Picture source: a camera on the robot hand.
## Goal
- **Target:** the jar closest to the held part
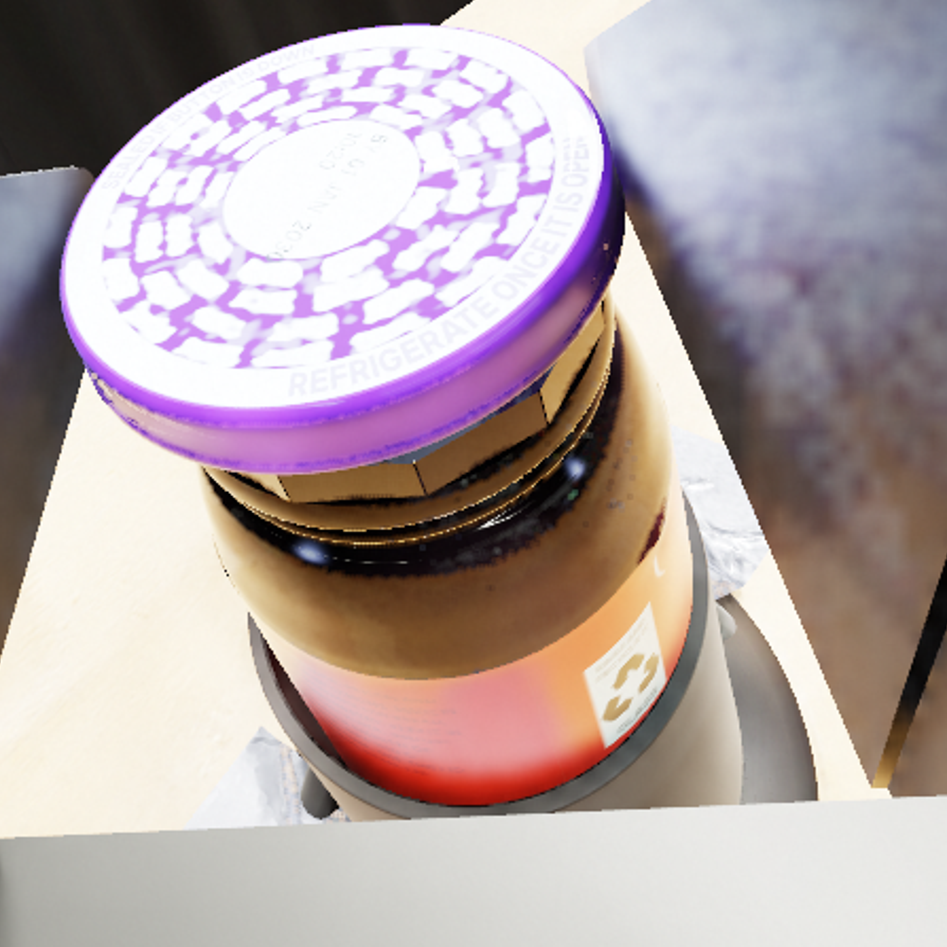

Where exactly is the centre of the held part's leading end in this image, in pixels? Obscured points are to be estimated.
(336, 227)
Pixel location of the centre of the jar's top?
(365, 274)
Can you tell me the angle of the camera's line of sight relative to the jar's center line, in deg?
49 degrees
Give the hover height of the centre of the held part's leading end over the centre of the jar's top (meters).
0.013 m
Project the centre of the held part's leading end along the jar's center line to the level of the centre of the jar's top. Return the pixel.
(365, 303)
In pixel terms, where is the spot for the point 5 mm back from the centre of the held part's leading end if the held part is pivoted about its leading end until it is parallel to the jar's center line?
(324, 196)
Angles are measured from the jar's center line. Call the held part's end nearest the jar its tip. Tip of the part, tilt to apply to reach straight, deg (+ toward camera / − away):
3°
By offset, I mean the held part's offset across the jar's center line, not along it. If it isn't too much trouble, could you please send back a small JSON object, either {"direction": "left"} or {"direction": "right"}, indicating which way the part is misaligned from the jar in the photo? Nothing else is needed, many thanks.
{"direction": "left"}
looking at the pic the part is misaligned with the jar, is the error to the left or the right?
to the left
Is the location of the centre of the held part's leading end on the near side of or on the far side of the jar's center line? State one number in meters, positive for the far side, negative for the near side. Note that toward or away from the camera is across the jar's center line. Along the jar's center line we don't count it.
-0.005
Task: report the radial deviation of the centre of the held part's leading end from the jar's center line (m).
0.005 m
